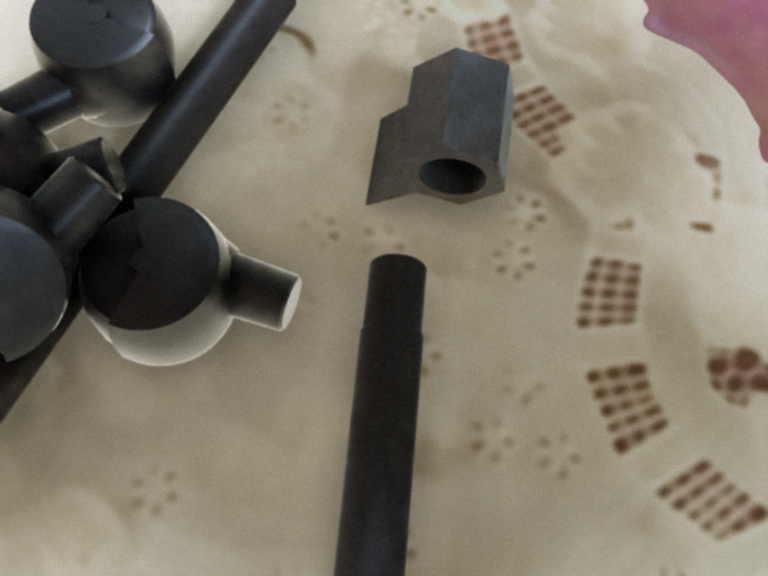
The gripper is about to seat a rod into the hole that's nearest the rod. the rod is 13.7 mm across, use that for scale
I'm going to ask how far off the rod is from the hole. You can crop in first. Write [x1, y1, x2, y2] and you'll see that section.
[210, 20, 650, 460]
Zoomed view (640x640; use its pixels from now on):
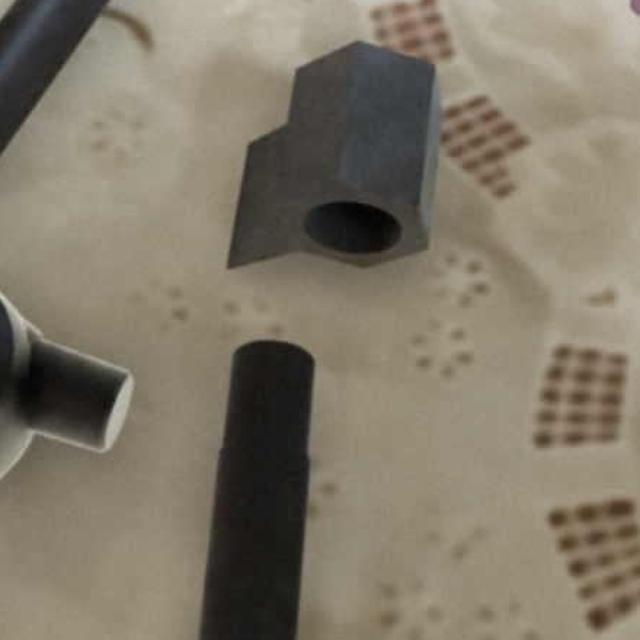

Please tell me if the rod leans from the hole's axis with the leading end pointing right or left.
Left

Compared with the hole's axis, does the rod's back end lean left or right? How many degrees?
3° right

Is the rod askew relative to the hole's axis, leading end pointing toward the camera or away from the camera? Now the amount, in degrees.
1° away

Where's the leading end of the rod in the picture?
(273,356)

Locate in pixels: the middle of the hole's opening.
(352,228)

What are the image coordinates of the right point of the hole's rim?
(401,235)

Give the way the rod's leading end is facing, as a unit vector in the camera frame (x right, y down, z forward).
[0.09, -0.92, 0.39]

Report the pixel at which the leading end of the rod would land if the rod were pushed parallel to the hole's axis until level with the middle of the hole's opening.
(295,221)

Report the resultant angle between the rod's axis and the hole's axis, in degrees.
3
